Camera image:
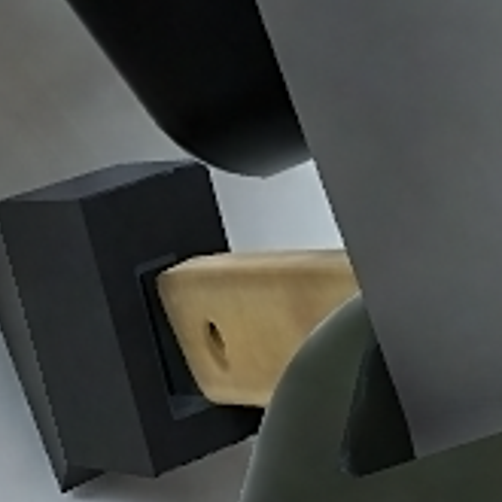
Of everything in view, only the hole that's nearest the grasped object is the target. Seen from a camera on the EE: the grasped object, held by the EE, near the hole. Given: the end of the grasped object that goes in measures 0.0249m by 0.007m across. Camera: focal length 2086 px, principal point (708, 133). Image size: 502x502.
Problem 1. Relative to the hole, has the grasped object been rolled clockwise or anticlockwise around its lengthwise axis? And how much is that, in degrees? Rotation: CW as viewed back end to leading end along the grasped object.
7° anticlockwise
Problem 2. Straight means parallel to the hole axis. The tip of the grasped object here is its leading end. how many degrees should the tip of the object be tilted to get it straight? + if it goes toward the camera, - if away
+11°
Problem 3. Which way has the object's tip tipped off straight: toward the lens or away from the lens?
Away from the lens, by 11°.
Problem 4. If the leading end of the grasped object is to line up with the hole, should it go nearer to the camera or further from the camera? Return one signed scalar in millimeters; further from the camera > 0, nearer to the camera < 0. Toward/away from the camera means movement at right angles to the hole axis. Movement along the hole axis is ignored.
0
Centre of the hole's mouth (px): (174, 336)
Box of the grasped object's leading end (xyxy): [155, 268, 232, 392]
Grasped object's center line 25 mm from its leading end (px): (240, 332)
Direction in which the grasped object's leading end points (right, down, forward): [-0.52, 0.08, 0.85]
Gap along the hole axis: 6 mm
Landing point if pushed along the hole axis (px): (176, 330)
